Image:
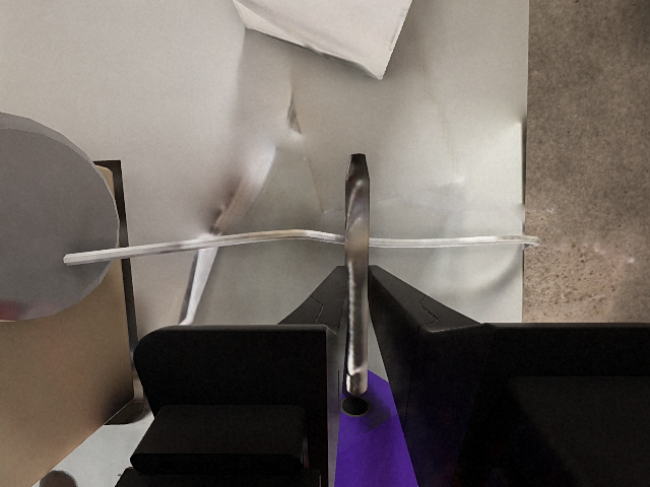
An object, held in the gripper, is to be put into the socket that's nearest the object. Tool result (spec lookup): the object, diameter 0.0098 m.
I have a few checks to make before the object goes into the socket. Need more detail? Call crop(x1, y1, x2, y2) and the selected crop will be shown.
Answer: crop(240, 280, 400, 440)
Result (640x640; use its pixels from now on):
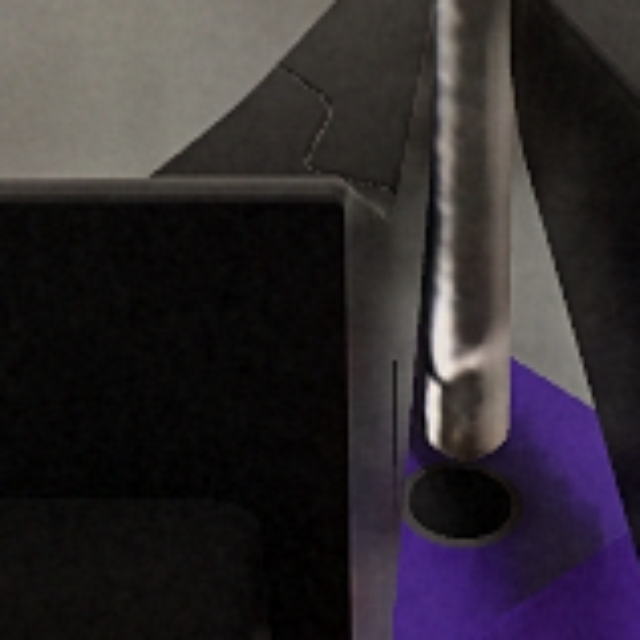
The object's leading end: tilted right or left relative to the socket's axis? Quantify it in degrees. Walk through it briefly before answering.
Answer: Leading end at (462, 442)
30 mm back along its center line: (464, 182)
If it were straight, that would be at (458, 178)
The difference has a component of 6.1 px right
At about 9.33 px/mm, that's 6.1 / 9.33 = 0.7 mm
Its back end leans asin(0.7 / 30) = 1° that way, so its leading end points left
Answer: 1° left
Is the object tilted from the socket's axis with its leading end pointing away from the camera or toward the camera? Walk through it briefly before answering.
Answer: If it were straight, the object would be seen about 56° from end-on
It's seen about 54° from end-on
Its back end leans 56 - 54 = 2° toward the camera, so its leading end points away from the camera
Answer: Away
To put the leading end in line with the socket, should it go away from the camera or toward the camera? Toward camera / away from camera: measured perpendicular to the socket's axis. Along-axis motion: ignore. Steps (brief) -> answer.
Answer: Leading end at (462, 442), socket at (459, 501)
Gap along the axis ≈ 2.4 mm
Pushed straight in, it lands at (462, 462)
Its miss has a component of 38.9 px away from the camera
Scale that way ≈ 6.23 px/mm
Offset = 38.9 / 6.23 = 6.2 mm
Answer: Toward
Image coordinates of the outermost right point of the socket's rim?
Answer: (512, 504)
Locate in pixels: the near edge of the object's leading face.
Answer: (463, 470)
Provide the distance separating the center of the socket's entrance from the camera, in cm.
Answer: 13.0 cm
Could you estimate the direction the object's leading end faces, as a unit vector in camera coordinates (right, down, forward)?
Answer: [0.01, 0.99, 0.11]
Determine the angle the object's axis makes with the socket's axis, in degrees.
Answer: 2
